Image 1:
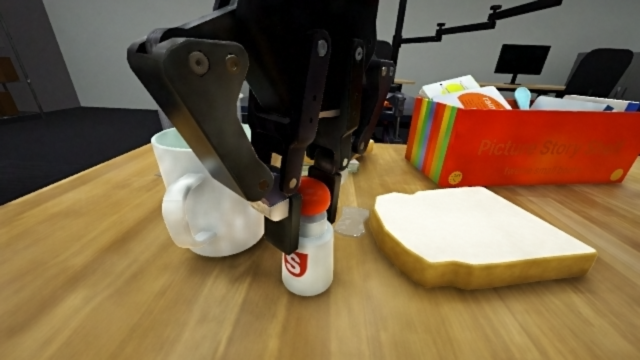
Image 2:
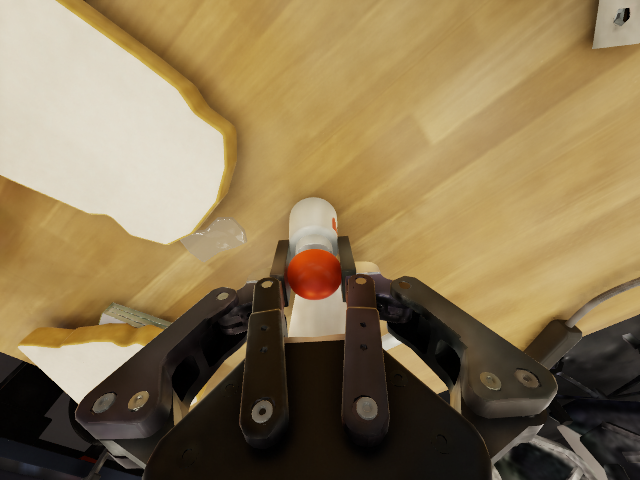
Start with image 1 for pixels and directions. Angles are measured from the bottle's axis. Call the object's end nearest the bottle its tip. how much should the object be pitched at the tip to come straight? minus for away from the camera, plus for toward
+2.5°
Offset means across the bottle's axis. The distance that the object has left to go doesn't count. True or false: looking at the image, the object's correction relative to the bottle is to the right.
True
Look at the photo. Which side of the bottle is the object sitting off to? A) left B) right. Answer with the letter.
A
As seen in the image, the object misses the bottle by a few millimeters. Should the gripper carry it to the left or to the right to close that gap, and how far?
To the right, 2.4 mm
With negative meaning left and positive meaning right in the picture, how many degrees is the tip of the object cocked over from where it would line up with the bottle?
-3.8°
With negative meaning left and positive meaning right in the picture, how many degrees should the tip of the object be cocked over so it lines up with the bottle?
3.8°
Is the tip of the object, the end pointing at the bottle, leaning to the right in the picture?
No
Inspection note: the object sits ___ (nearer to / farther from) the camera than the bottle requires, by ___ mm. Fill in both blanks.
Farther from, 2.2 mm
